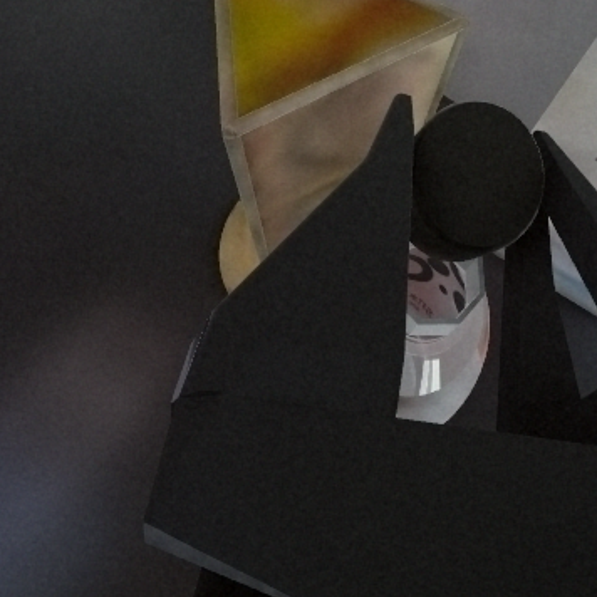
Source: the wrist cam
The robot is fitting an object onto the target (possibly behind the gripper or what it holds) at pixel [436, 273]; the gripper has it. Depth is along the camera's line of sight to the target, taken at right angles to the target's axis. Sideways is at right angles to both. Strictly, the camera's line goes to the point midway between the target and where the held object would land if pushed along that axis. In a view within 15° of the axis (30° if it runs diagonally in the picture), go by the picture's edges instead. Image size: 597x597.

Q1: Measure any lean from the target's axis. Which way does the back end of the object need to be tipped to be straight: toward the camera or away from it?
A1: The back end needs to be tipped away from the camera.
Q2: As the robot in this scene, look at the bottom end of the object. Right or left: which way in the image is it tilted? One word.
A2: left
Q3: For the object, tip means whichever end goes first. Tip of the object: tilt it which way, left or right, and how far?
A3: 11° to the right
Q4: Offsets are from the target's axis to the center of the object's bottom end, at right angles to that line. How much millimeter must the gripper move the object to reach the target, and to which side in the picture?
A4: 6.7 mm to the right
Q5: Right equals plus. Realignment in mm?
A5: 6.7 mm
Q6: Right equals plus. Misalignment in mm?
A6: -6.7 mm
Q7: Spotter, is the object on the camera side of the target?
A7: No
